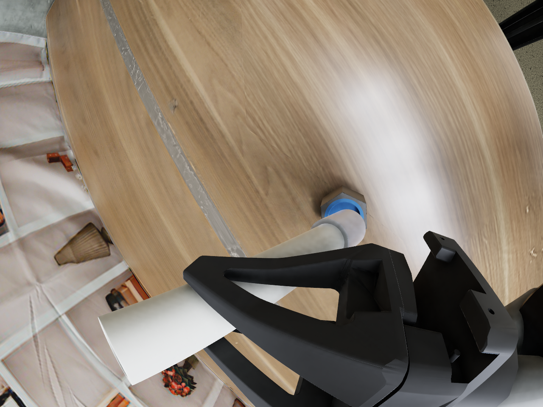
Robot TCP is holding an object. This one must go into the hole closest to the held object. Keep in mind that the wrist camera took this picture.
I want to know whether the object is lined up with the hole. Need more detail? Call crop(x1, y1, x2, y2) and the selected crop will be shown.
crop(290, 150, 430, 290)
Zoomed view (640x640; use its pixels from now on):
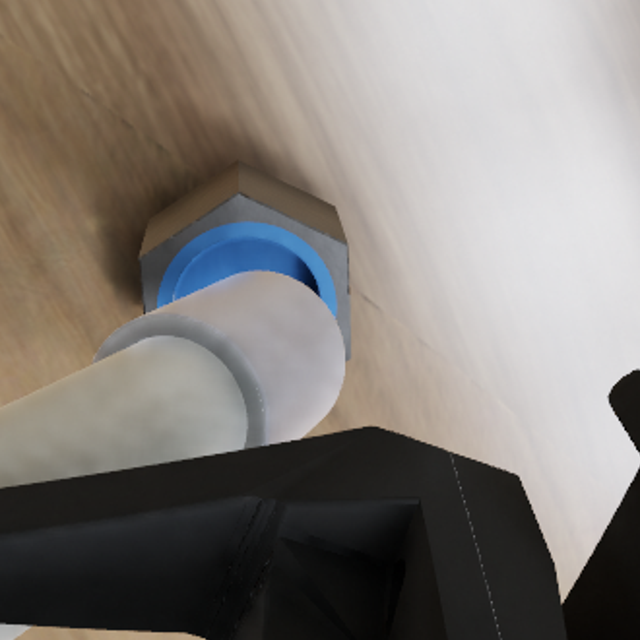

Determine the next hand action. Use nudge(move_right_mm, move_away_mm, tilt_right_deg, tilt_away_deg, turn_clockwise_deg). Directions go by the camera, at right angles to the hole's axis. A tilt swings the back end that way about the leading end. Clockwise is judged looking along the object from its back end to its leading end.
nudge(-3.7, 4.0, 22, 9, 0)
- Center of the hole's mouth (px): x=246, y=310
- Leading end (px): x=266, y=354
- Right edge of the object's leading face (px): x=347, y=358
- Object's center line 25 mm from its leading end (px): x=214, y=388
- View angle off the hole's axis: 20.2°
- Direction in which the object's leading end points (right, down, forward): [0.63, -0.15, 0.76]
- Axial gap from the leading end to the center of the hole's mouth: 36.2 mm
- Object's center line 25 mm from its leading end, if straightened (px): x=268, y=410
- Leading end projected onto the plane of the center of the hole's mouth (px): x=262, y=292
